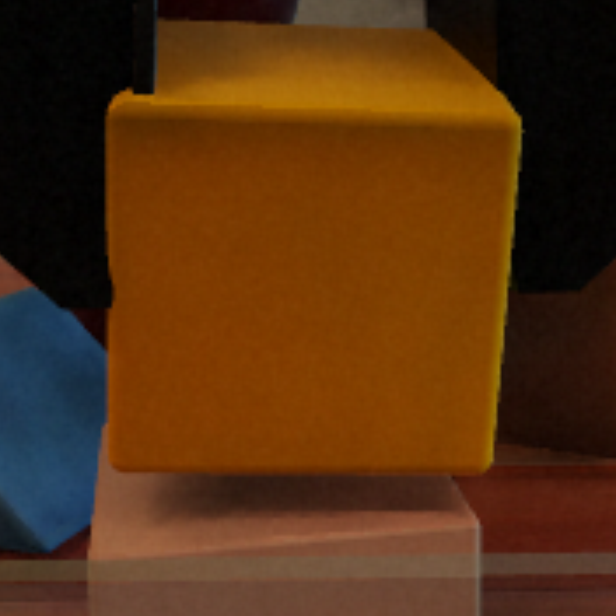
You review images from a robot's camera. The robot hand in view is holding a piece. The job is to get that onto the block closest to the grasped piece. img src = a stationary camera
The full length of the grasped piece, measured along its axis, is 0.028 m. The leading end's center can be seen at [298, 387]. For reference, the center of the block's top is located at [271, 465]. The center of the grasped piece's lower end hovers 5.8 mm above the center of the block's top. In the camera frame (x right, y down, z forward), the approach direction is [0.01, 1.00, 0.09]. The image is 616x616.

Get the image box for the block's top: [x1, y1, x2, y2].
[84, 400, 484, 556]
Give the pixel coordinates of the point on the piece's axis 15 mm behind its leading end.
[305, 219]
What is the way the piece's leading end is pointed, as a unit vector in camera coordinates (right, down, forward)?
[-0.06, 0.96, 0.27]
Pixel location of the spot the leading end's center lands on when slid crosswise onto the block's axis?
[270, 396]
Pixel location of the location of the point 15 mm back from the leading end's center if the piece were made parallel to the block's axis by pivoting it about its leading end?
[295, 210]
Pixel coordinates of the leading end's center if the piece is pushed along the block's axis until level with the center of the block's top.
[299, 455]
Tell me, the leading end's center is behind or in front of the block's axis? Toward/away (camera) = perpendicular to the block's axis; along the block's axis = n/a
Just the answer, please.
Behind
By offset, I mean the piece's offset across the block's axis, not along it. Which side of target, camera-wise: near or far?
Far.
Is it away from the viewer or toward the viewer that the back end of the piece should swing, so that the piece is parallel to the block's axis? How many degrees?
11° away
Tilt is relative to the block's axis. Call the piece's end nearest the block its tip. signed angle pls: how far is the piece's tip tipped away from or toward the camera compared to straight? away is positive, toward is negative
+11°
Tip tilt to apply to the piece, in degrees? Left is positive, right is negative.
-3°
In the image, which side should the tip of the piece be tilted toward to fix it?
Right
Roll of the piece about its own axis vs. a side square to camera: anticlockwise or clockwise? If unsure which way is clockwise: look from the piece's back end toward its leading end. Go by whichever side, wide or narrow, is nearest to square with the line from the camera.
Anticlockwise
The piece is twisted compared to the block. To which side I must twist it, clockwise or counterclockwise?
Counterclockwise
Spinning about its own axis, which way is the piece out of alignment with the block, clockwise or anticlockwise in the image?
It's out clockwise.
